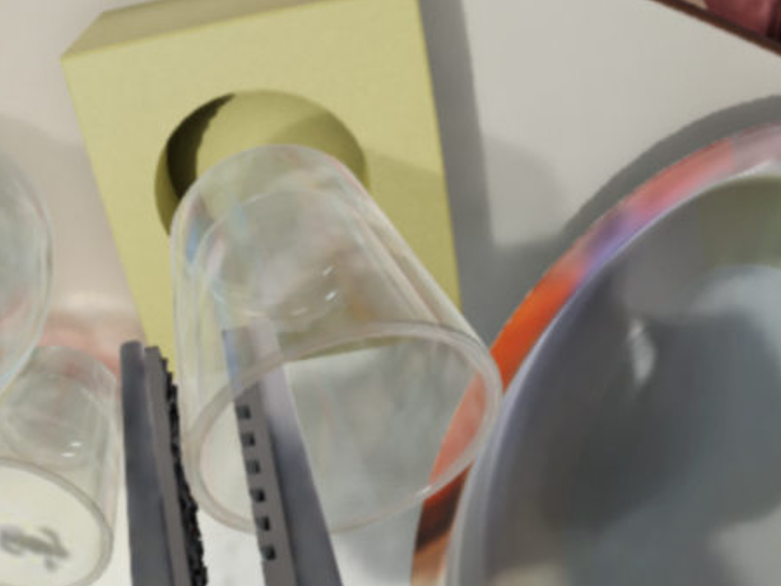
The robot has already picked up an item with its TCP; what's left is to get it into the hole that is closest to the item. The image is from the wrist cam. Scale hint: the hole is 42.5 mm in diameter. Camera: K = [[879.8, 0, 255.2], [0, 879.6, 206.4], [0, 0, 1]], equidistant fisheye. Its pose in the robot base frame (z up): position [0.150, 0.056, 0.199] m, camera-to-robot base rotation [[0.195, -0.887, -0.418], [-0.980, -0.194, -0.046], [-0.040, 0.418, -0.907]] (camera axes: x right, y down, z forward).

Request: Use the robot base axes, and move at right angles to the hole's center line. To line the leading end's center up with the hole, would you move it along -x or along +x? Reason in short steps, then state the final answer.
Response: Move right ≈ -1.5 mm, along [0.14, -0.99, 0.00]
Move to the far side ≈ -3.5 mm, along [-0.99, -0.14, 0.00]
x: -1.5 × 0.14 + -3.5 × -0.99 = 3.3 mm
=> +x
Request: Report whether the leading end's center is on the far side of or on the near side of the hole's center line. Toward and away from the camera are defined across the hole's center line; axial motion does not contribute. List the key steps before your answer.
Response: Leading end at (267, 225), hole at (262, 193)
Gap along the axis ≈ 7.0 mm
Pushed straight in, it lands at (268, 209)
Its miss has a component of 16.1 px to the far side
Scale that way ≈ 4.63 px/mm
Offset = 16.1 / 4.63 = 3.5 mm
=> Far side
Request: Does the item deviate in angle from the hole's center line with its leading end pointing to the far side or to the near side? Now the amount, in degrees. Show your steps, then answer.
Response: Leading end at (267, 225)
50 mm back along its center line: (341, 424)
If it were straight, that would be at (258, 381)
The difference has a component of 49.1 px to the far side
At about 5.46 px/mm, that's 49.1 / 5.46 = 9.0 mm
Its tail end leans asin(9.0 / 50) = 10° that way, so its leading end points to the near side
=> 10° to the near side
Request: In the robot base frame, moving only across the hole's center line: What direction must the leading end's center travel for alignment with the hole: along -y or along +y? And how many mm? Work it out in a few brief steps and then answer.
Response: Move right ≈ -1.5 mm, along [0.14, -0.99, 0.00]
Move to the far side ≈ -3.5 mm, along [-0.99, -0.14, 0.00]
y: -1.5 × -0.99 + -3.5 × -0.14 = 2.0 mm
=> 2.0 mm +y
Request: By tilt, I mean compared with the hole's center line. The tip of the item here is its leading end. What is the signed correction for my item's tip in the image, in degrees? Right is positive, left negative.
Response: 15°
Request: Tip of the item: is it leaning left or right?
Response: Left.
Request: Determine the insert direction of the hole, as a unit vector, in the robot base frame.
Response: [0.00, 0.00, -1.00]
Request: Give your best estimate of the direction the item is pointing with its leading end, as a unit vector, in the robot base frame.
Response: [0.14, 0.28, -0.95]
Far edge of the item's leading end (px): (257, 299)
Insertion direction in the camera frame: [0.04, -0.42, 0.91]
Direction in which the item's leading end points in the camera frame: [-0.21, -0.58, 0.79]
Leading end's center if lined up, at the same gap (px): (261, 208)
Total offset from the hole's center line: 3.8 mm
